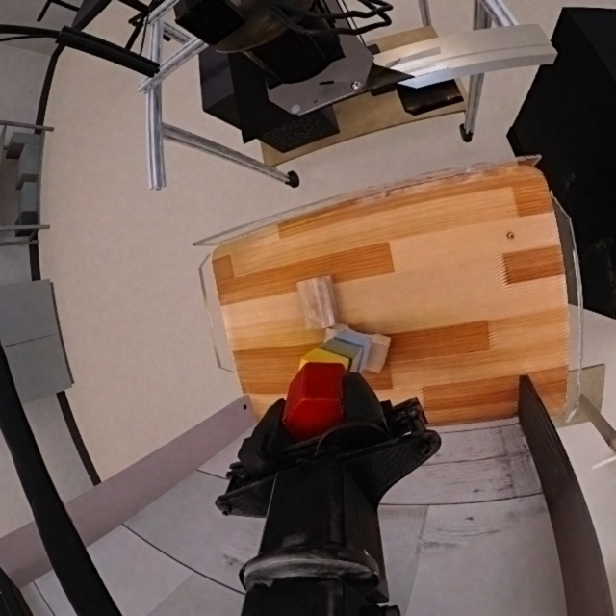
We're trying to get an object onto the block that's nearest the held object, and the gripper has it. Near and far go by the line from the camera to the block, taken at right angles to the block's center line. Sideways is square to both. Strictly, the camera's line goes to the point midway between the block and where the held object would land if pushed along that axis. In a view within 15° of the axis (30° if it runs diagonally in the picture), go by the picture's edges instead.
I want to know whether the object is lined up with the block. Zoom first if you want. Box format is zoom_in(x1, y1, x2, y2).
zoom_in(240, 320, 420, 500)
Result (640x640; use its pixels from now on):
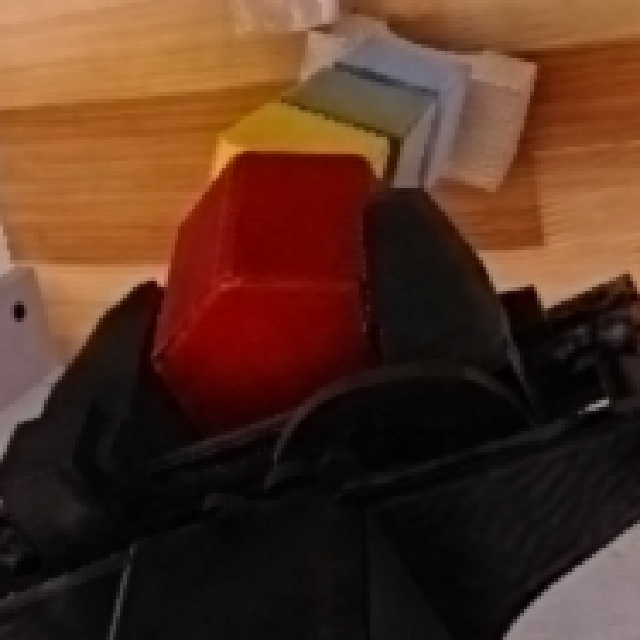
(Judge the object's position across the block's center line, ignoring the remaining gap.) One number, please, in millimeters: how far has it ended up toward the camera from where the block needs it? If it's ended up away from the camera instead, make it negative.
+11.6 mm
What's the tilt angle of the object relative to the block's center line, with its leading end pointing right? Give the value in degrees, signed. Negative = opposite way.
-20
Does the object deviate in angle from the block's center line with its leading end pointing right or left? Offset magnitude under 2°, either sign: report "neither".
left
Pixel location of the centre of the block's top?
(264, 227)
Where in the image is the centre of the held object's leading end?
(296, 242)
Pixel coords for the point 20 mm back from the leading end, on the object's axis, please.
(295, 305)
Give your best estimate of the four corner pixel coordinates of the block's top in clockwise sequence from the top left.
(214, 137), (347, 185), (313, 314), (189, 264)
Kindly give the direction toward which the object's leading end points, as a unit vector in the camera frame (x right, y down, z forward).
[0.05, -0.28, 0.96]
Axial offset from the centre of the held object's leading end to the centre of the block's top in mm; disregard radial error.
14.0 mm
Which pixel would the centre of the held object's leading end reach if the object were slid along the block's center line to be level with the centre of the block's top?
(323, 213)
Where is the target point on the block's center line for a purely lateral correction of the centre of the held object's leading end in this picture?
(234, 255)
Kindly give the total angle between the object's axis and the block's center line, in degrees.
22°
